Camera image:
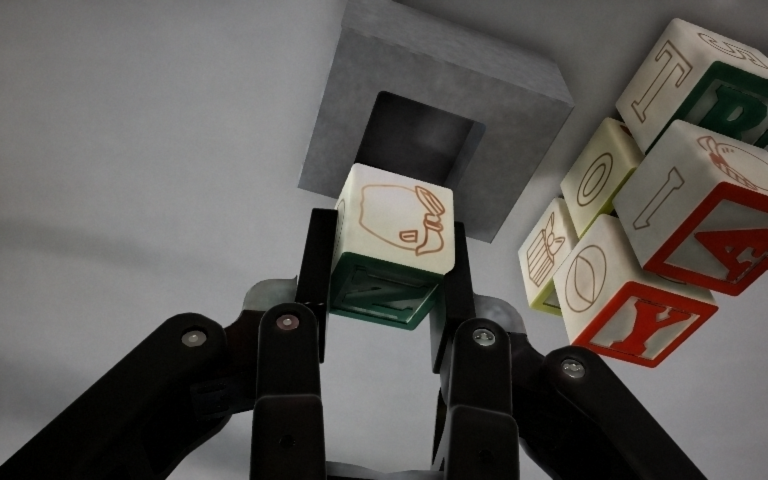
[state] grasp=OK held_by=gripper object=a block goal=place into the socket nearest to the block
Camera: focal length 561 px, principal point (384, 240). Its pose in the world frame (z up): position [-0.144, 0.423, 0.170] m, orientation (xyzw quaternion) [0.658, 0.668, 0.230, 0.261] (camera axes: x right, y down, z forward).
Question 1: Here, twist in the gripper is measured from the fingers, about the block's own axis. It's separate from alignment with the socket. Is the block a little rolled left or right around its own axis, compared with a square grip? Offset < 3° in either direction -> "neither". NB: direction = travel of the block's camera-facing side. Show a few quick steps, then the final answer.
Across its leading end, its midline runs from (339, 194) to (433, 219)
Square in the fingers, that would run from (337, 202) to (437, 212)
So it's rolled about 14° right
=> right
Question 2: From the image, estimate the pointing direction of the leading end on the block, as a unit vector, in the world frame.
[-0.21, 0.01, -0.98]
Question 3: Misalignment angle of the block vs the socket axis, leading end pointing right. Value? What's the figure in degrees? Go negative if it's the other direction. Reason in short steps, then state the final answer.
Leading end at (387, 207)
30 mm back along its center line: (382, 294)
If it were straight, that would be at (382, 279)
The difference has a component of 0.4 px left
At about 3.89 px/mm, that's 0.4 / 3.89 = 0.1 mm
Its tail end leans asin(0.1 / 30) = 0° that way
=> 0
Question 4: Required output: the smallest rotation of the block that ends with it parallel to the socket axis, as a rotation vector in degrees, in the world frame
[0, -12, 0]
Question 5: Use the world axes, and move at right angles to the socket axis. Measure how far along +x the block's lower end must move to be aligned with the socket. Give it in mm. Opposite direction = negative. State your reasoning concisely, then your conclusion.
Move right ≈ 7.2 mm, along [0.01, 1.00, 0.00]
Move to the far side ≈ -13.4 mm, along [1.00, -0.01, 0.00]
x: 7.2 × 0.01 + -13.4 × 1.0 = -13.3 mm
=> -13.3
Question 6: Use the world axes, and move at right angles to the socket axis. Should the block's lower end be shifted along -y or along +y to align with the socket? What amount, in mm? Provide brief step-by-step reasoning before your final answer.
Move right ≈ 7.2 mm, along [0.01, 1.00, 0.00]
Move to the far side ≈ -13.4 mm, along [1.00, -0.01, 0.00]
y: 7.2 × 1.0 + -13.4 × -0.01 = 7.3 mm
=> +y, 7.3 mm
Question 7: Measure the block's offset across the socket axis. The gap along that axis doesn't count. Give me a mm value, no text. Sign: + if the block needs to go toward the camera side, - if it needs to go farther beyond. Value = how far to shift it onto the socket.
13.4
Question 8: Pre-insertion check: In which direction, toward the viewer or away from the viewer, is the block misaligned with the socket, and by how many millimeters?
Away from the viewer, 13.4 mm
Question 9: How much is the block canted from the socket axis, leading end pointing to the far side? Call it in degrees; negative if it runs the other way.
-12
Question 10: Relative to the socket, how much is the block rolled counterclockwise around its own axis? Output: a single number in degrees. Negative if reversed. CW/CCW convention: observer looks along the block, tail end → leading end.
-1
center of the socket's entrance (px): (414, 155)
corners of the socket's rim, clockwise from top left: (379, 89), (488, 124), (444, 212), (346, 183)
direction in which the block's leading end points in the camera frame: [0.05, -0.80, 0.60]
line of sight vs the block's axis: 50°
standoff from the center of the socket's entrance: 7.5 mm
